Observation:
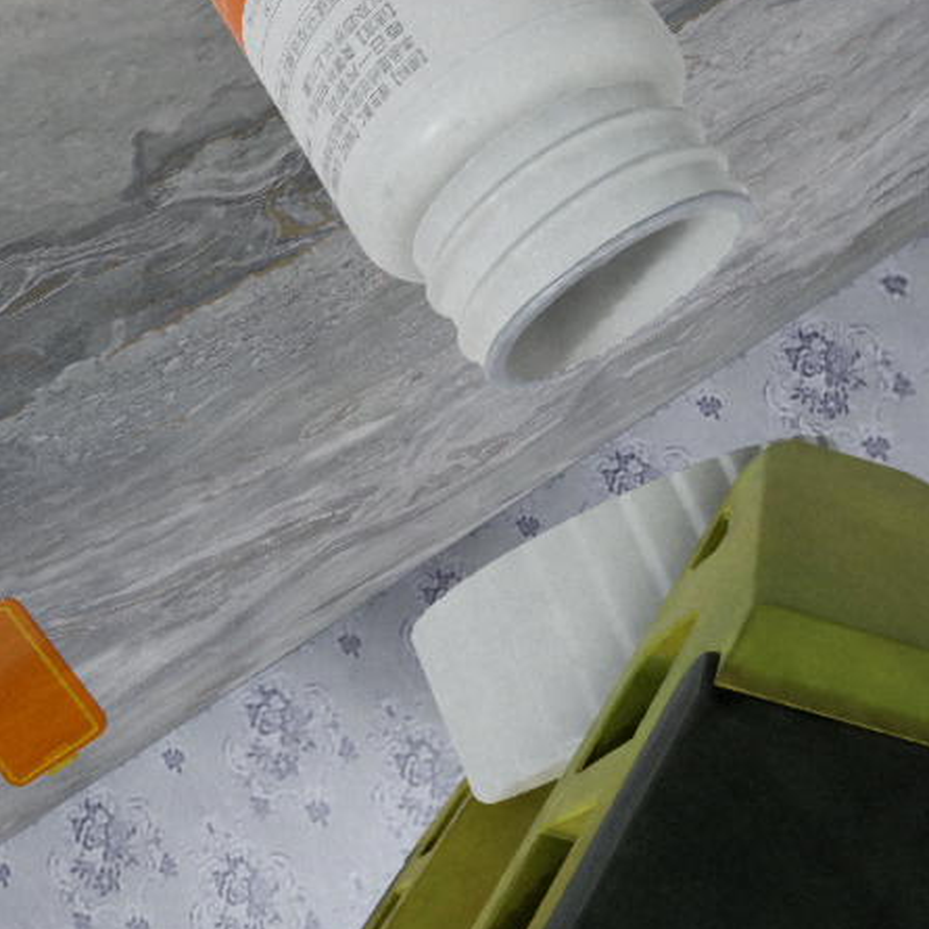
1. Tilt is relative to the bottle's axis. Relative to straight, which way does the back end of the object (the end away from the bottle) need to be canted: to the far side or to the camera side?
Far side
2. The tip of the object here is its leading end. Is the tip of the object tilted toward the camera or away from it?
away
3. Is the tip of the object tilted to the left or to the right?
The tip is tilted to the right.
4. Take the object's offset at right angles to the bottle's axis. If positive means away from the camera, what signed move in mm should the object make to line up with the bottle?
+18.7 mm
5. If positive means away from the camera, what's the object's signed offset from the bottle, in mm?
-18.7 mm
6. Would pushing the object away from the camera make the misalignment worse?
No
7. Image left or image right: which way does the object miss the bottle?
Image left
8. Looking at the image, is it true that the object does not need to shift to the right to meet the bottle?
No
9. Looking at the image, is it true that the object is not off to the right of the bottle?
Yes
